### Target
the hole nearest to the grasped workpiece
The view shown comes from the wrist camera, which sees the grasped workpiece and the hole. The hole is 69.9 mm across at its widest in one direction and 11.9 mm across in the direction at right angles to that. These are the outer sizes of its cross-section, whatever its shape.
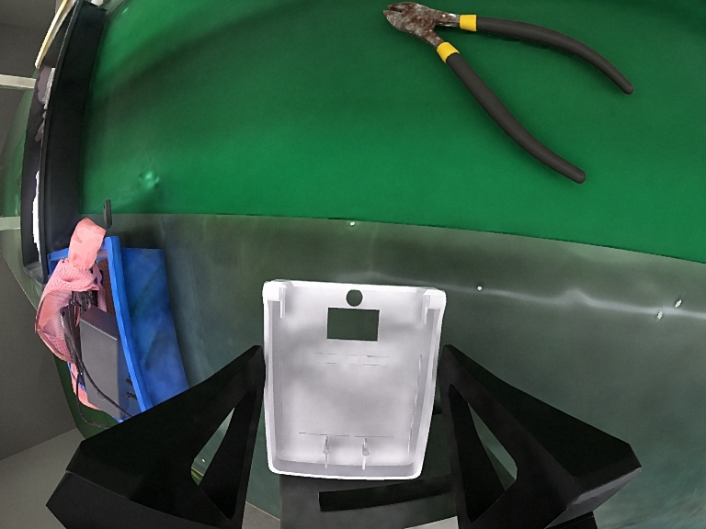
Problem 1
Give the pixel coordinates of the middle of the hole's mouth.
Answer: (397, 493)
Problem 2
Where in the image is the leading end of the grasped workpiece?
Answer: (344, 472)
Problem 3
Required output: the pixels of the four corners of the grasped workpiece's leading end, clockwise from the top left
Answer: (274, 460), (414, 466), (418, 478), (270, 472)
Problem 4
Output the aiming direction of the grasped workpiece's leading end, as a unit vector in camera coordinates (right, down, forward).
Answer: [-0.05, 1.00, 0.06]
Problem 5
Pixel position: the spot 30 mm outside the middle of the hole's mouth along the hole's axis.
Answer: (407, 447)
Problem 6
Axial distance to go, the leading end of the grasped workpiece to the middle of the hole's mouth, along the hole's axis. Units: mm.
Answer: 5.0 mm
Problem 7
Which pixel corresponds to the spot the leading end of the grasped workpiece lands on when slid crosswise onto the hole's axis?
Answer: (399, 486)
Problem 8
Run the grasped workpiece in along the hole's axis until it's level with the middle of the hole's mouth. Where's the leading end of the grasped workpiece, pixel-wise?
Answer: (344, 479)
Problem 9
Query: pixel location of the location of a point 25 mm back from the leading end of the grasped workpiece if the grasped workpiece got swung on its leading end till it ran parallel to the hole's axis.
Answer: (347, 433)
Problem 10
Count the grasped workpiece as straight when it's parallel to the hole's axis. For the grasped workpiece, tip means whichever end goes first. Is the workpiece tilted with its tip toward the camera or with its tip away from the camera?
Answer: It's tilted 6° with its tip toward the camera.
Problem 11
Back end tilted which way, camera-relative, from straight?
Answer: Away from the camera.
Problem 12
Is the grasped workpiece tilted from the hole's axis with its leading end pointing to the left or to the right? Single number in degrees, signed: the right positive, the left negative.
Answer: +1
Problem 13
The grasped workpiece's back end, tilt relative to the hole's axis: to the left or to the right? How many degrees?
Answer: 1° left
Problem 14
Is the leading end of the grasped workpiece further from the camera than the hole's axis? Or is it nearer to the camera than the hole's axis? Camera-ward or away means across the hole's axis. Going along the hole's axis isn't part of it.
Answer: Further
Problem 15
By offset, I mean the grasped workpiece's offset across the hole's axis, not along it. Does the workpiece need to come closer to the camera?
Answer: Yes.
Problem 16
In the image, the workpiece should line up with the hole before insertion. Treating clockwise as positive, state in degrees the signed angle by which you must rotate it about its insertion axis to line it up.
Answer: -10°
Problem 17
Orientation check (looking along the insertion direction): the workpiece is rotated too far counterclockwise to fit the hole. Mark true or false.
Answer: False
